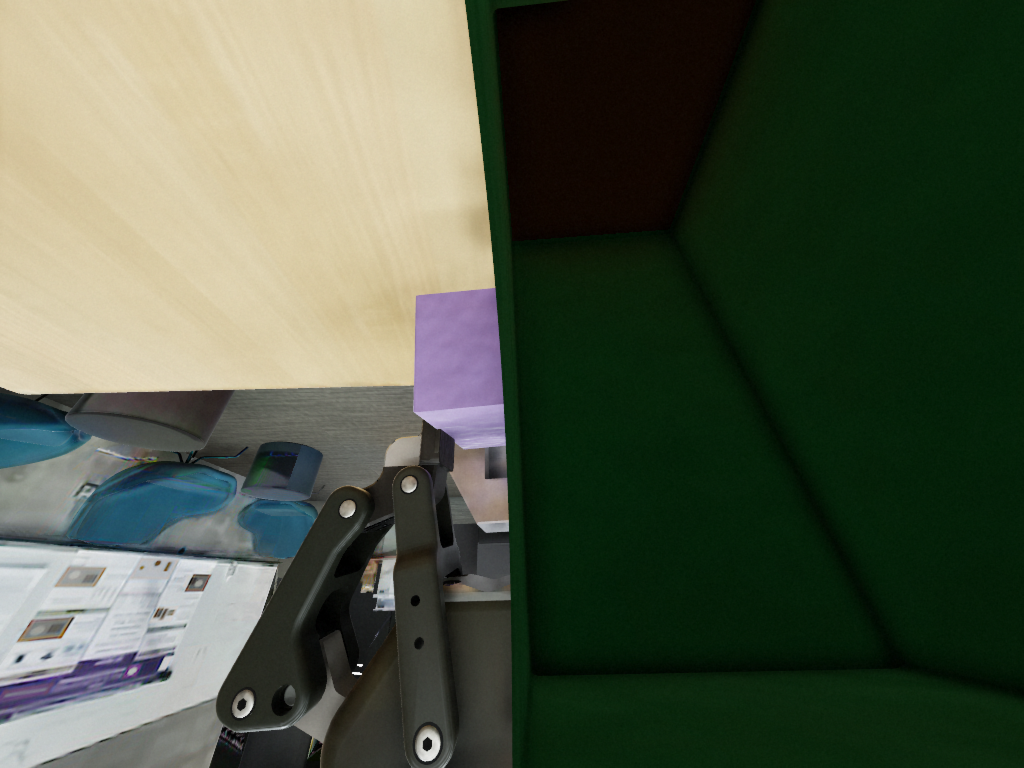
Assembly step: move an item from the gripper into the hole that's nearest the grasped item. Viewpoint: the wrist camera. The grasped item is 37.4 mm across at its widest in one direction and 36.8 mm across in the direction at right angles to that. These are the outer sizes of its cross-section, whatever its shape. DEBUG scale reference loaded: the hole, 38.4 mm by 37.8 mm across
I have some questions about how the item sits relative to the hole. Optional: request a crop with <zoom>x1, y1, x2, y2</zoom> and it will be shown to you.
<zoom>380, 240, 710, 570</zoom>
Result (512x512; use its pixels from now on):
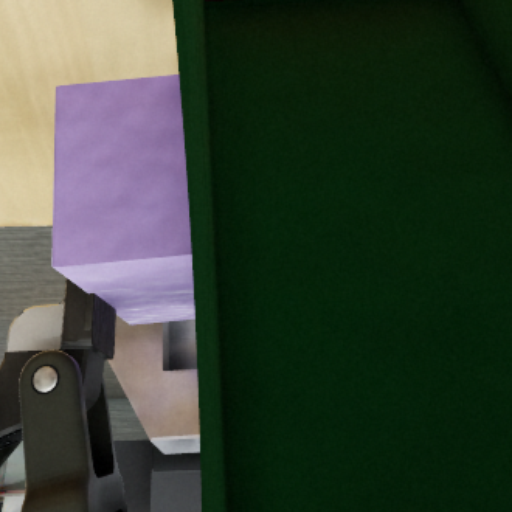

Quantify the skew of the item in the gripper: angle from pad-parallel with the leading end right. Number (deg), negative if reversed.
-1

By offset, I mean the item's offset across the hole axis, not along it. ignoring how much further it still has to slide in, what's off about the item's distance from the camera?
it's too far

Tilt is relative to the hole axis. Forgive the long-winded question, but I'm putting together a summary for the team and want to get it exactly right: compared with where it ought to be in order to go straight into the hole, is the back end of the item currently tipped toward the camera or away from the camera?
Toward

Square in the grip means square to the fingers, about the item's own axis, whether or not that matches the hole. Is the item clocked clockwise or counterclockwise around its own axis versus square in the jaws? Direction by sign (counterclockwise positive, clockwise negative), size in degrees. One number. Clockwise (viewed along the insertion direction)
3

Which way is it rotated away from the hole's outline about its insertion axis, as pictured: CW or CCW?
CCW

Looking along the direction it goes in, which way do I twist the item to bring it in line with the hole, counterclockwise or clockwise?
Twist it 2° clockwise.

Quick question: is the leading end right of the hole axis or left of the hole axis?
left

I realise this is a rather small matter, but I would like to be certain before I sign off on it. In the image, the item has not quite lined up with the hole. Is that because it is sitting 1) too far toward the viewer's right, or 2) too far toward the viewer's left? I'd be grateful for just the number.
2

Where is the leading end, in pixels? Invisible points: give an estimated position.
(182, 263)

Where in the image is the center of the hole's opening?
(219, 308)

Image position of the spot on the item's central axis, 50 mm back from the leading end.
(165, 208)

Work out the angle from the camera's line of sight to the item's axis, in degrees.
15 degrees

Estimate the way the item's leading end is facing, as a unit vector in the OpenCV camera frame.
[0.03, 0.33, 0.94]

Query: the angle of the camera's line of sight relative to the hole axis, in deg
23 degrees

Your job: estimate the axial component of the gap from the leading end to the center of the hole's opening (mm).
7.8 mm

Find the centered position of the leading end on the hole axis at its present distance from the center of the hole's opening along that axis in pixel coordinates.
(218, 299)

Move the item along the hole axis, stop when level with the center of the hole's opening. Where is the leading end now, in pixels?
(184, 273)

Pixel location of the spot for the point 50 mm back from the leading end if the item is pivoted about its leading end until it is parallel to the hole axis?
(159, 167)

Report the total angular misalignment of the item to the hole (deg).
13 degrees
